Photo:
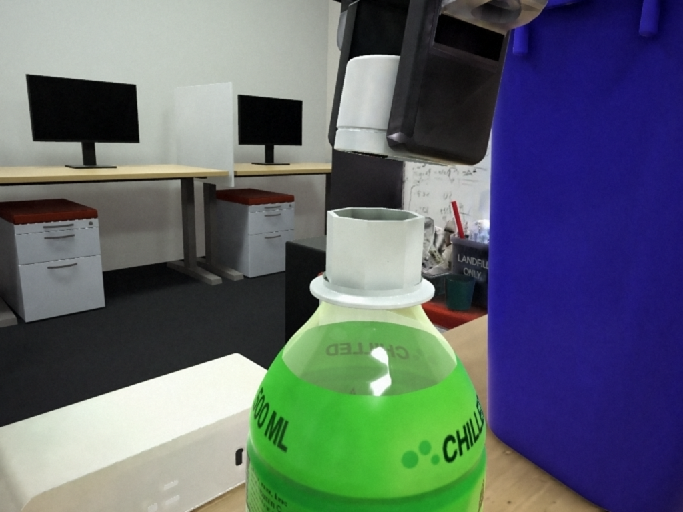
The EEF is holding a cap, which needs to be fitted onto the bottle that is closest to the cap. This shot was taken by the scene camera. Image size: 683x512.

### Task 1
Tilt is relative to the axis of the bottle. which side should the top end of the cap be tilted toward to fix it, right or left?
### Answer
left
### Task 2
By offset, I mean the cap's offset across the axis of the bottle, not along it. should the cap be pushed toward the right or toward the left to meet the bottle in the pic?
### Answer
toward the left
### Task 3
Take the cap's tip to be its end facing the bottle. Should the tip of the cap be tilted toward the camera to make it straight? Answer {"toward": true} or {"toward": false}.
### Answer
{"toward": false}
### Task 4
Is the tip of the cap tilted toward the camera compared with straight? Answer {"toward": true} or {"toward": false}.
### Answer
{"toward": true}
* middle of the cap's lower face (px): [394, 158]
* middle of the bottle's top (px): [375, 214]
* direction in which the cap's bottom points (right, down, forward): [-0.15, 0.97, 0.17]
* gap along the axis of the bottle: 13.9 mm
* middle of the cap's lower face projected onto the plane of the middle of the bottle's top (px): [391, 215]
